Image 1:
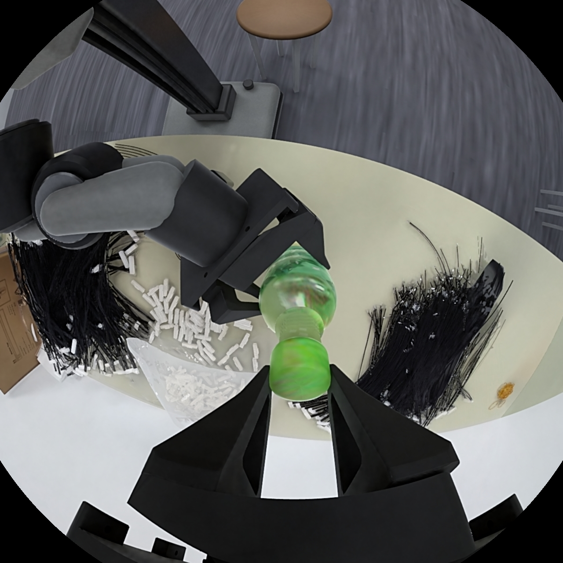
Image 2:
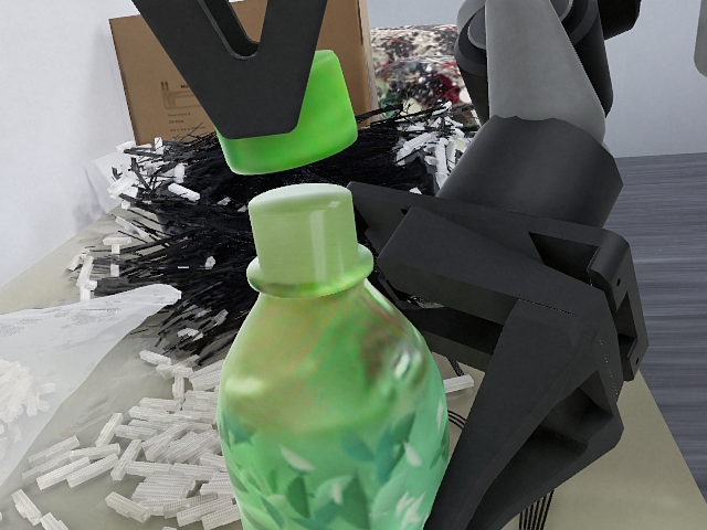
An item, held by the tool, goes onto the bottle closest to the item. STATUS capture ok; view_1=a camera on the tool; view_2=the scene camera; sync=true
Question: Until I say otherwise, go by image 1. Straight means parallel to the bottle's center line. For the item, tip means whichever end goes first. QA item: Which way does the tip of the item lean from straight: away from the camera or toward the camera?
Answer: The tip leans 8° toward the camera.

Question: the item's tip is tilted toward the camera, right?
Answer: yes
